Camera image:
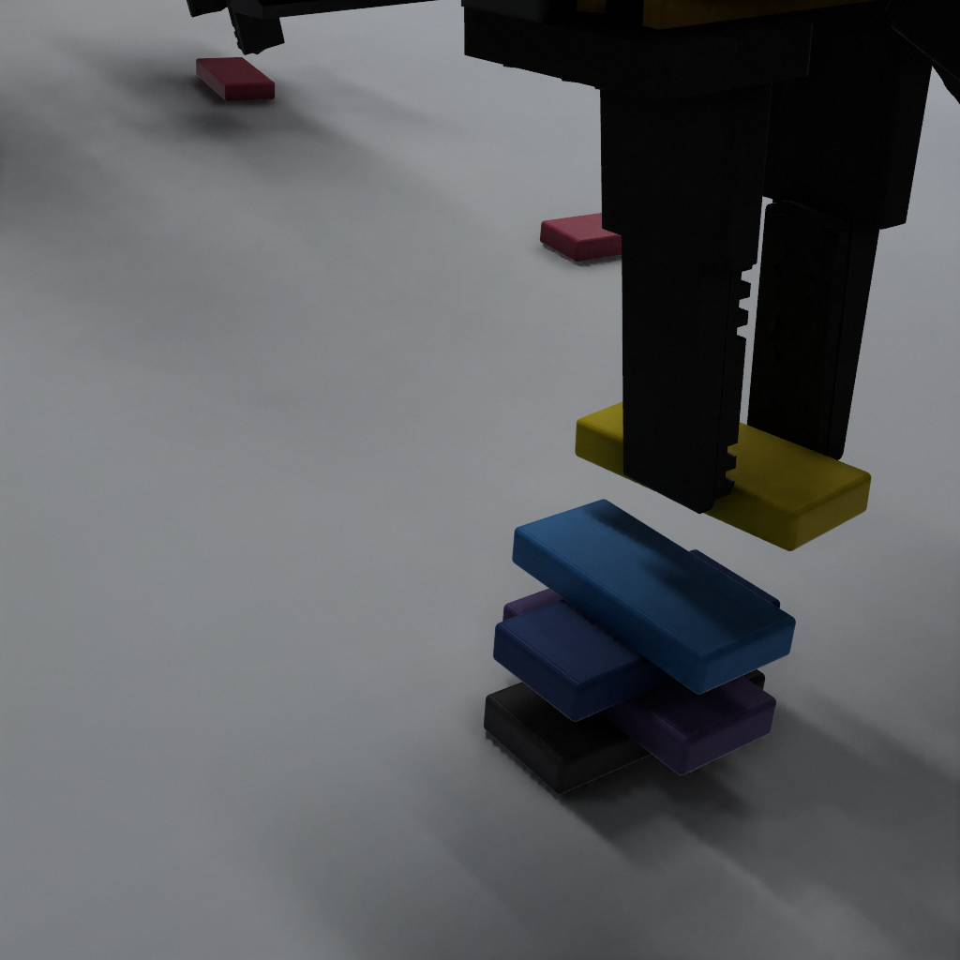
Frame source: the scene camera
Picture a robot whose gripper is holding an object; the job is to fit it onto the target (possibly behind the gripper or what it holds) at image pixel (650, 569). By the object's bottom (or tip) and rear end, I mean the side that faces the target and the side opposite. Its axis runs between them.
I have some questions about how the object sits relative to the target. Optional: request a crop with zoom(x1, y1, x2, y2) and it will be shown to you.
zoom(400, 270, 960, 830)
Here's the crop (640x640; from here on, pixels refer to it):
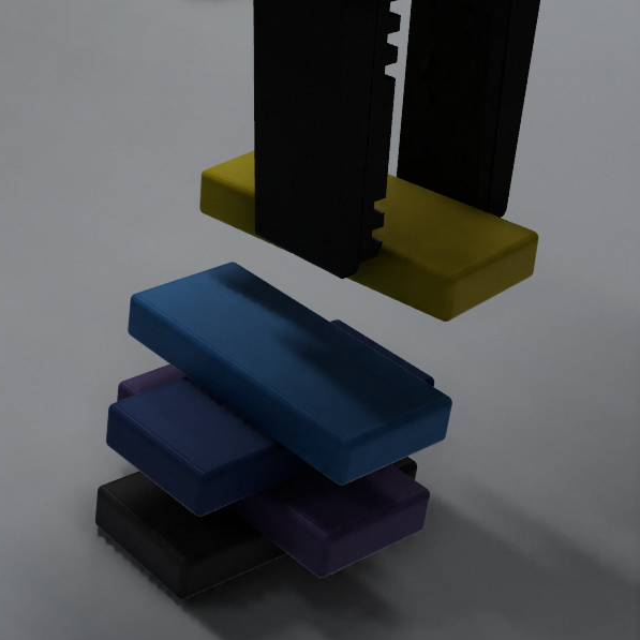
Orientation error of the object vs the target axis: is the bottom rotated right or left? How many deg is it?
3° right
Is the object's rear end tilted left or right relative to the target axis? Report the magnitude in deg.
3° left
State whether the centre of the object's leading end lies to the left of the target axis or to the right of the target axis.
Right
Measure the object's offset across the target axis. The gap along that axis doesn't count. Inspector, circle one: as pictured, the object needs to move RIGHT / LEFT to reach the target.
Left
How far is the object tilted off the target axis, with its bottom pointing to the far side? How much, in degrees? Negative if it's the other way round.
-1
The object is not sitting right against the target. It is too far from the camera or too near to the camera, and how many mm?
Too far from the camera, by 12.9 mm.
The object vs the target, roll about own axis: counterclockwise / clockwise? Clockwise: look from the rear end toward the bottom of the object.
Counterclockwise
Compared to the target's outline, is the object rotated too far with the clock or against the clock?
against
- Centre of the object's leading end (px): x=360, y=244
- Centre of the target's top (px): x=285, y=343
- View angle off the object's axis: 64°
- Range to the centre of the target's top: 23.0 cm
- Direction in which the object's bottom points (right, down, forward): [-0.02, 0.89, 0.45]
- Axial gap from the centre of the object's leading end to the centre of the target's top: 9.6 mm
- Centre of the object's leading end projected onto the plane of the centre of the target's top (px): x=350, y=305
